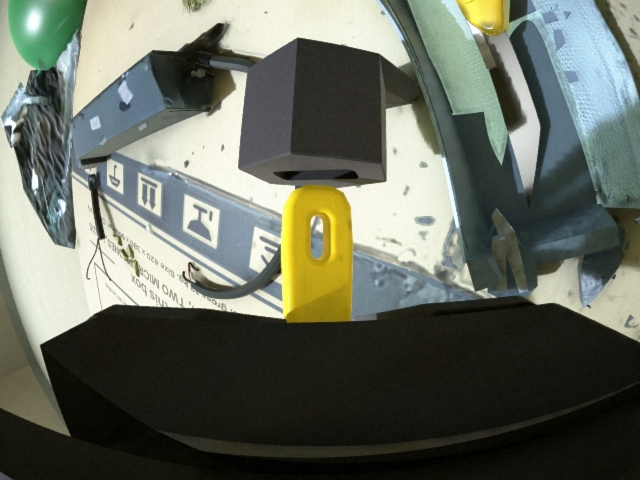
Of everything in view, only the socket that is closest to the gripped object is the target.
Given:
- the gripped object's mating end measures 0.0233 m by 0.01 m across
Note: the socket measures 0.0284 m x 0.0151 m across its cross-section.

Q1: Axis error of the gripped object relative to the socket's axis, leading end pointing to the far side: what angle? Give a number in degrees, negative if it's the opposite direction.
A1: 0
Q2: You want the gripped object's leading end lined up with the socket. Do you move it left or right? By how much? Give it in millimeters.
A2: 0 mm
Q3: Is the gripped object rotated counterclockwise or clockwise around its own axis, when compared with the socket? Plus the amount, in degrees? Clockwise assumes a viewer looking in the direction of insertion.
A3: clockwise, 31°
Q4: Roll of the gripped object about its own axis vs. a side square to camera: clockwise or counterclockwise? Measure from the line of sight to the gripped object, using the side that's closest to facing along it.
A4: clockwise
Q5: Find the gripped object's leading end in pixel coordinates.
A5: (317, 186)
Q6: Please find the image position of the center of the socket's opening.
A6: (316, 175)
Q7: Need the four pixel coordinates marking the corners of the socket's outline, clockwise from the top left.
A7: (269, 171), (354, 169), (360, 179), (285, 180)
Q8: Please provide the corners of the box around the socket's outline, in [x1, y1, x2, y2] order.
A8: [269, 169, 360, 180]
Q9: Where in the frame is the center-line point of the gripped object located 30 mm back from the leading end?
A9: (317, 273)
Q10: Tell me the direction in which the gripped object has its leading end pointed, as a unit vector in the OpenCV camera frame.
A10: [0.00, -1.00, 0.01]
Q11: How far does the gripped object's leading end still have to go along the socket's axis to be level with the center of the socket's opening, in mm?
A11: 4 mm
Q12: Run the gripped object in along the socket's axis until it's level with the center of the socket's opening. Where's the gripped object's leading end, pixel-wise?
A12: (317, 175)
